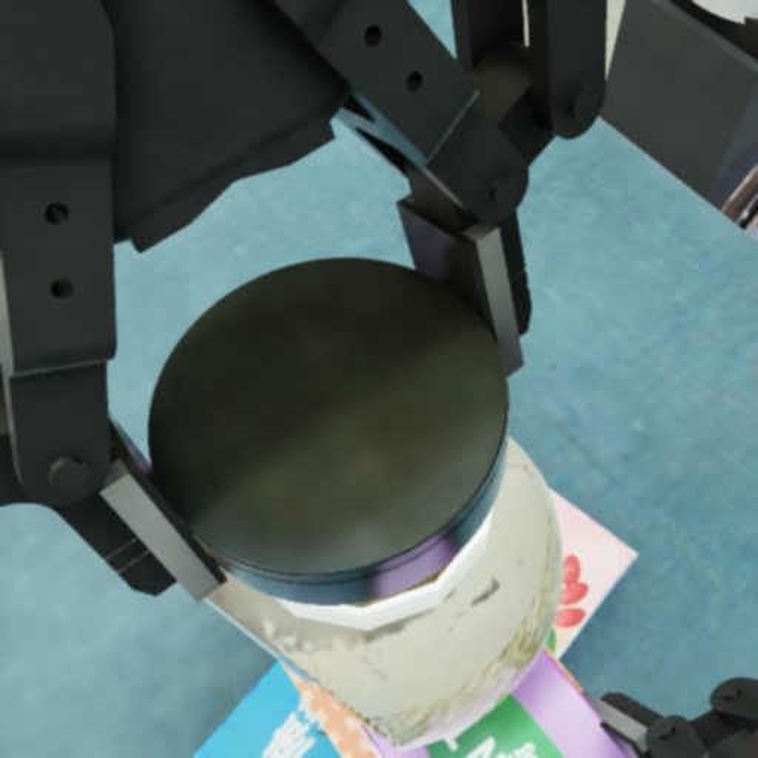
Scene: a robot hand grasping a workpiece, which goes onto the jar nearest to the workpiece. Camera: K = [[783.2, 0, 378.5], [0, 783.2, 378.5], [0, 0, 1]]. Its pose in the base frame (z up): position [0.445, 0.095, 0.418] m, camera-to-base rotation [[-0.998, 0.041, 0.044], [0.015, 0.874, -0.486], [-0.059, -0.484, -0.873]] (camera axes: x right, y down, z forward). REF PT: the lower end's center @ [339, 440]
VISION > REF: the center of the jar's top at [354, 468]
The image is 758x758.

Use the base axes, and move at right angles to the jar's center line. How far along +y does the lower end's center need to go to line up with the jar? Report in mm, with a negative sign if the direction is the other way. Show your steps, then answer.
Move right ≈ 1.6 mm, along [-0.98, -0.22, 0.00]
Move to the far side ≈ -3.3 mm, along [0.22, -0.98, 0.00]
y: 1.6 × -0.22 + -3.3 × -0.98 = 2.9 mm
=> 2.9

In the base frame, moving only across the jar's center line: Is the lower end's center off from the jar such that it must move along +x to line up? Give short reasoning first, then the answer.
Move right ≈ 1.6 mm, along [-0.98, -0.22, 0.00]
Move to the far side ≈ -3.3 mm, along [0.22, -0.98, 0.00]
x: 1.6 × -0.98 + -3.3 × 0.22 = -2.3 mm
=> no

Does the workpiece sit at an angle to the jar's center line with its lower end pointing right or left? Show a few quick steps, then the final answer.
Lower end at [339, 440]
10 mm back along its center line: [331, 415]
If it were straight, that would be at [334, 417]
The difference has a component of 2.4 px left
At about 5.42 px/mm, that's 2.4 / 5.42 = 0.4 mm
Its upper end leans asin(0.4 / 10) = 2° that way, so its lower end points right
=> right

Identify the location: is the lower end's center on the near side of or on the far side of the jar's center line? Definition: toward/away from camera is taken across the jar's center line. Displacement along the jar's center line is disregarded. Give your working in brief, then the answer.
Lower end at [339, 440], jar at [354, 468]
Gap along the axis ≈ 7.6 mm
Pushed straight on, it lands at [343, 455]
Its miss has a component of 14.8 px to the far side
Scale that way ≈ 4.52 px/mm
Offset = 14.8 / 4.52 = 3.3 mm
=> far side

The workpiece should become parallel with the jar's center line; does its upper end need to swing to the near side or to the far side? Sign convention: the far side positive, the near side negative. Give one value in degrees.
-3

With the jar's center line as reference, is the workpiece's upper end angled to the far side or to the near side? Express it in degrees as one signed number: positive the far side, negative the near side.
3

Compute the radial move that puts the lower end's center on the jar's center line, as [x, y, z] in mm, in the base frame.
[-2.3, 2.8, 0.0]

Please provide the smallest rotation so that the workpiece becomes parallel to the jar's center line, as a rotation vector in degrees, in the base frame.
[-3, -3, 0]

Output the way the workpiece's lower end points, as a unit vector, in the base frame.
[-0.06, 0.05, -1.00]

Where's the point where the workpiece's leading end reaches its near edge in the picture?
[376, 600]

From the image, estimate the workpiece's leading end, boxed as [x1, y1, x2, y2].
[178, 307, 507, 606]

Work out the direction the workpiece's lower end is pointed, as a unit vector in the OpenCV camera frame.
[0.12, 0.52, 0.84]

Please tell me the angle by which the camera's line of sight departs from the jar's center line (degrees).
23 deg

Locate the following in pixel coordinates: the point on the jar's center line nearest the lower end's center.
[351, 452]

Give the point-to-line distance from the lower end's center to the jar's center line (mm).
3.6 mm
